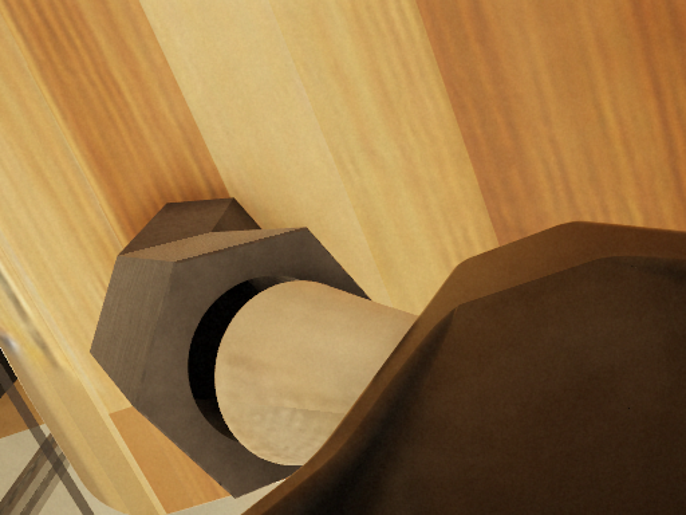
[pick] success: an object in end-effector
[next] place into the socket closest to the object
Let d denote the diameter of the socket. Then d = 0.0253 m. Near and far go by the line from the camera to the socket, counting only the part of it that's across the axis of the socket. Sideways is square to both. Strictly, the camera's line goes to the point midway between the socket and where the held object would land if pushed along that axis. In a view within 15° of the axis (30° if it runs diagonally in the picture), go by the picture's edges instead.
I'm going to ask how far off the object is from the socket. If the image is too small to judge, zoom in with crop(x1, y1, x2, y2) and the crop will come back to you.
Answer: crop(120, 225, 410, 515)
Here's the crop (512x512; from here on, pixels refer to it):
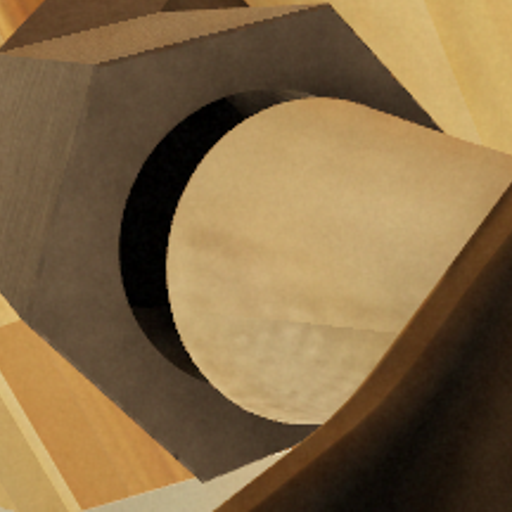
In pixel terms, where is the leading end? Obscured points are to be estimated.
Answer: (316, 258)
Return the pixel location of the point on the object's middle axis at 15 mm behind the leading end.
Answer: (416, 275)
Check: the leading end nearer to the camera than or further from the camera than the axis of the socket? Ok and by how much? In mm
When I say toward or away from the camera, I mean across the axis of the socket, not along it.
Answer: further, 0.3 mm
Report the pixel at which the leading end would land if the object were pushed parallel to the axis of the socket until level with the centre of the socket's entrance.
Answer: (273, 239)
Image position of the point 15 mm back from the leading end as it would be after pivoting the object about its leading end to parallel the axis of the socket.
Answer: (398, 293)
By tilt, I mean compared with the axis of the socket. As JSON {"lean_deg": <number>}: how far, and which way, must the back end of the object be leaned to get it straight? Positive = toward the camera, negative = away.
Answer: {"lean_deg": 3}
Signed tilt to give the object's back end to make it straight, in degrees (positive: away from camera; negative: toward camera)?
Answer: -3°
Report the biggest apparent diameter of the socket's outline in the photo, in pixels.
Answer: 307 px
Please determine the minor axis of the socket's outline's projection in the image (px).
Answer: 281 px
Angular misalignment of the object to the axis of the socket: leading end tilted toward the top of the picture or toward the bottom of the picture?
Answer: down
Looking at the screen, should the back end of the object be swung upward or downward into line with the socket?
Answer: downward
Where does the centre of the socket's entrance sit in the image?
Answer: (269, 239)
